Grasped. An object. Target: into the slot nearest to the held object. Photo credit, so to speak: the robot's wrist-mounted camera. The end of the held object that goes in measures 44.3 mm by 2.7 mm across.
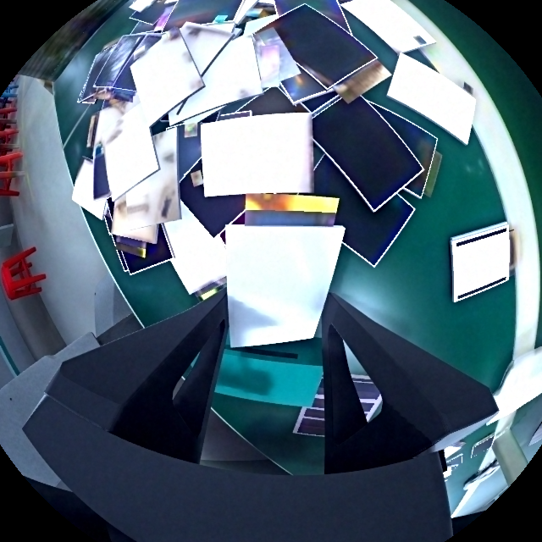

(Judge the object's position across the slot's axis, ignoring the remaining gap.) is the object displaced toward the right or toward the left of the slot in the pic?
toward the right

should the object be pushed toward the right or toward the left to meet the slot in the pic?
toward the left

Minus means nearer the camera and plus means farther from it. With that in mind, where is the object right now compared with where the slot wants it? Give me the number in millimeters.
-1.9 mm

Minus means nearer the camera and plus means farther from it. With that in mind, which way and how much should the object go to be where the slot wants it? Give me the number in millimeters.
+1.9 mm

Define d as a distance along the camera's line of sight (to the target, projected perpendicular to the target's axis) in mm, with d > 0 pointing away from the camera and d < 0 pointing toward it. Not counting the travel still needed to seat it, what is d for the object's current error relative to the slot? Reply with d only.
-1.9

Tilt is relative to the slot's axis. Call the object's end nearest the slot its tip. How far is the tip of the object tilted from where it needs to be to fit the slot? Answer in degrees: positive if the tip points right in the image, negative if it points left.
-7°

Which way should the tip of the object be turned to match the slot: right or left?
Right

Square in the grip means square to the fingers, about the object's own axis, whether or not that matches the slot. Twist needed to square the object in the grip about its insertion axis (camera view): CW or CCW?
CW

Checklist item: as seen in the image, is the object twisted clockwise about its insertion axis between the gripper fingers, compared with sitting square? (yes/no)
No

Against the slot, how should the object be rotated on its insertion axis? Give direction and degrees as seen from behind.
Clockwise 22°

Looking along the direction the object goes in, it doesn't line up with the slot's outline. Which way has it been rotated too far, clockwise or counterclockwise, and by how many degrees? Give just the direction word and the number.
counterclockwise 22

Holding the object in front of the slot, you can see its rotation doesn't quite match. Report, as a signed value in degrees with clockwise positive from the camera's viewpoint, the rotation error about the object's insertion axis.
-22 degrees
